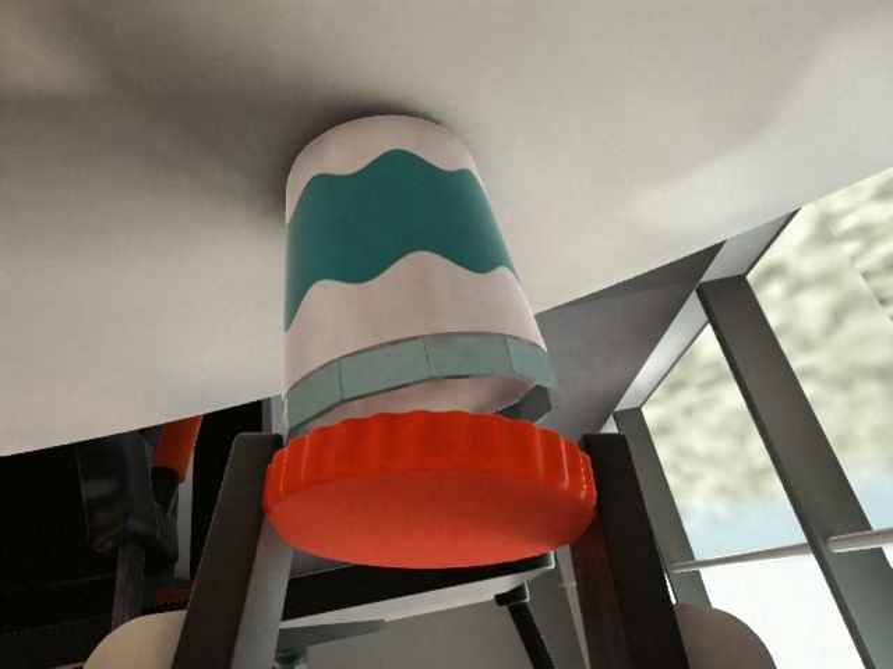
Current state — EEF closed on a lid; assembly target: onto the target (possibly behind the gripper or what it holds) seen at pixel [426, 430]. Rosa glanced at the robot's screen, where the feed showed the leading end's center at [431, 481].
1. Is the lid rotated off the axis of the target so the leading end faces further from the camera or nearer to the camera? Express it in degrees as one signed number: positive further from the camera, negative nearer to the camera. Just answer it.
10
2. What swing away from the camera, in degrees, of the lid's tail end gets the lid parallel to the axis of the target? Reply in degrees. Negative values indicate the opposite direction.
10
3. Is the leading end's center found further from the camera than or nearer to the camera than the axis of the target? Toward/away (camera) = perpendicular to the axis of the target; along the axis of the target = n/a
further
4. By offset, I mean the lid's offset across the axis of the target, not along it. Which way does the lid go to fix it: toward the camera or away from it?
Toward the camera, 3.5 mm.
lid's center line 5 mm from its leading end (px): [431, 512]
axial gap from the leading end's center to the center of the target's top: 7.7 mm
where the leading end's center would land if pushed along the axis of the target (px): [423, 436]
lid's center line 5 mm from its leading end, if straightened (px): [436, 512]
